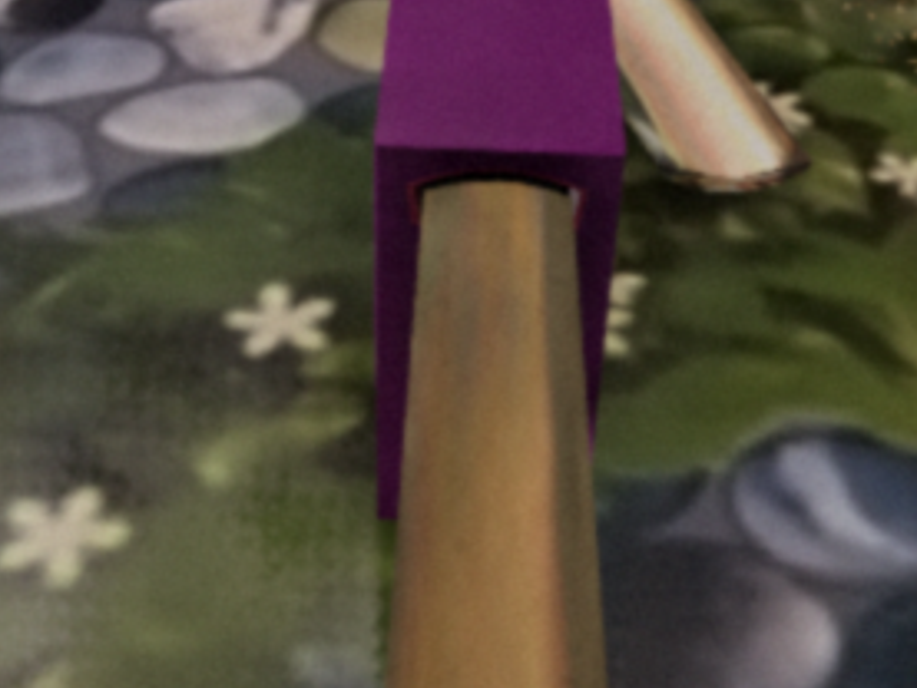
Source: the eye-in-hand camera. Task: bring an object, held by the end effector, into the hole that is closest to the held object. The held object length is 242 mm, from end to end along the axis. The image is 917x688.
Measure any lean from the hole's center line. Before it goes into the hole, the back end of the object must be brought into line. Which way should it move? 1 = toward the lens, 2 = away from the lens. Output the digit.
2
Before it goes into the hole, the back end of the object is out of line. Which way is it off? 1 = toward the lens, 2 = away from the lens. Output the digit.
1
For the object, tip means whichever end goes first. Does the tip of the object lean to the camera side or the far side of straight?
It leans to the far side, by 5°.
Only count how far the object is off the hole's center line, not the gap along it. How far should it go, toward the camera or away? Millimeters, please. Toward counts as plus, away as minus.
-2.8 mm
